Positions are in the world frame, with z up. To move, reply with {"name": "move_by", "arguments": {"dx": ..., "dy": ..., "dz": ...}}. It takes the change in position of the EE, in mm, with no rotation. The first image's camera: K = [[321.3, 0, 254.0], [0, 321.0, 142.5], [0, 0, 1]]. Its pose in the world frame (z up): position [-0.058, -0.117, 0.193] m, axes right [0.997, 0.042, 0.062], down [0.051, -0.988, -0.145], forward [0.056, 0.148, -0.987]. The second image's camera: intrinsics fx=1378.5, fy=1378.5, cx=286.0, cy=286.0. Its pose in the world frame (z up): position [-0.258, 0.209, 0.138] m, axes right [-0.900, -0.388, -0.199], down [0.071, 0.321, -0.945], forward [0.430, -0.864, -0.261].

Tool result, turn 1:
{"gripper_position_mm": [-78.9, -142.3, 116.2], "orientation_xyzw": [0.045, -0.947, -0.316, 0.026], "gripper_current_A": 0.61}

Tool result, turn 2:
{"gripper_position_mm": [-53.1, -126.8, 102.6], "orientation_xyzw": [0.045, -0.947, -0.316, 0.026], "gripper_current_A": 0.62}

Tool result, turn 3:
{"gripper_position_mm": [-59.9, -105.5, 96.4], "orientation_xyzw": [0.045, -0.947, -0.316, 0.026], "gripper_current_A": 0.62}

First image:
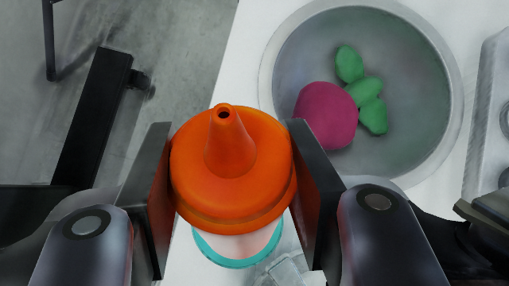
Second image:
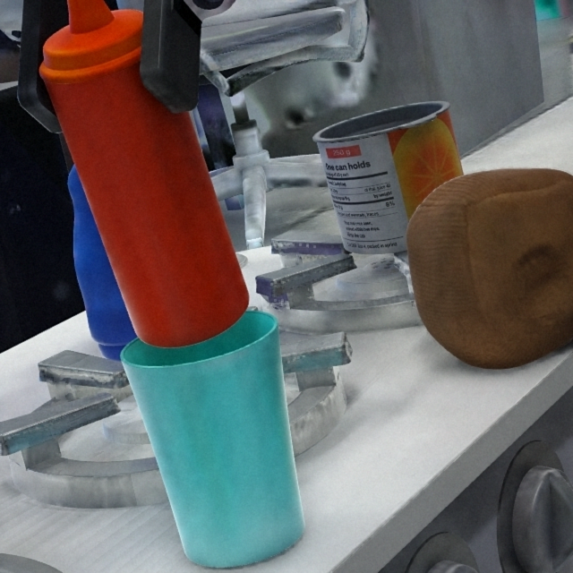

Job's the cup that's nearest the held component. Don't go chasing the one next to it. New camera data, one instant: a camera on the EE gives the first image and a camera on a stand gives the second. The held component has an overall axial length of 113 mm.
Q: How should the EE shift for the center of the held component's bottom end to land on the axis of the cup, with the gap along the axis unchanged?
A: {"name": "move_by", "arguments": {"dx": -0.1, "dy": -0.1, "dz": 0.0}}
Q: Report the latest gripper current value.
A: 0.62 A
